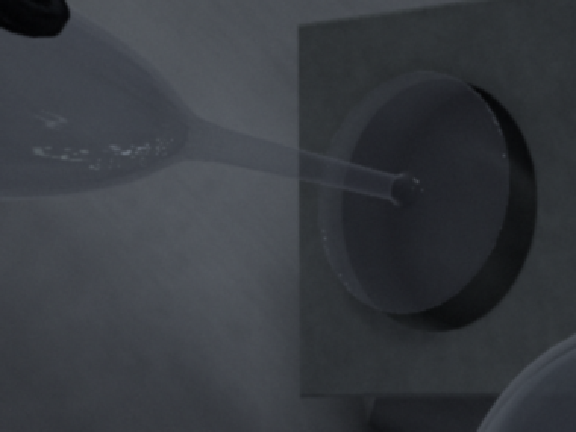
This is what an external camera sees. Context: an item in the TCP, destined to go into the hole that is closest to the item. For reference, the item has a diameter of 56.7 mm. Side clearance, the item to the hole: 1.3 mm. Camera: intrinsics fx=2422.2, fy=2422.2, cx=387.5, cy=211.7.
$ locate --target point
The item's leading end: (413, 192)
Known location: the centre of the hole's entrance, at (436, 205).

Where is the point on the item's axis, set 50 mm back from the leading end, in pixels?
(268, 157)

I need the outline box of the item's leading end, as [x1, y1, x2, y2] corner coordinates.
[321, 72, 510, 313]

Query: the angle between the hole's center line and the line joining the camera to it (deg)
40°

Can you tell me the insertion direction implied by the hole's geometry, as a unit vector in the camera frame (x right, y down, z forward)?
[0.65, 0.05, 0.75]

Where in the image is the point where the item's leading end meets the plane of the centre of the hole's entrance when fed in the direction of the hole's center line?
(428, 193)

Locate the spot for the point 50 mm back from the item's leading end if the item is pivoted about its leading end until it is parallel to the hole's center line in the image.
(264, 179)

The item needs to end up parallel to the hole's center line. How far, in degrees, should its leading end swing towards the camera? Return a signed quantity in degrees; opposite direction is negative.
1

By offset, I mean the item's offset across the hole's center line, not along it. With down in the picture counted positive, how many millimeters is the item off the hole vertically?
-2.6 mm

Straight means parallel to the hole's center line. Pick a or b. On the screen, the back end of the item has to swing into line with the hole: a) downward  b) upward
a

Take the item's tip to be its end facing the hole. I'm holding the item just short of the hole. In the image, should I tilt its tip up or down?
Up

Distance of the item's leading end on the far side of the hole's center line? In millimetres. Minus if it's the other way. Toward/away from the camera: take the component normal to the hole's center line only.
2.6
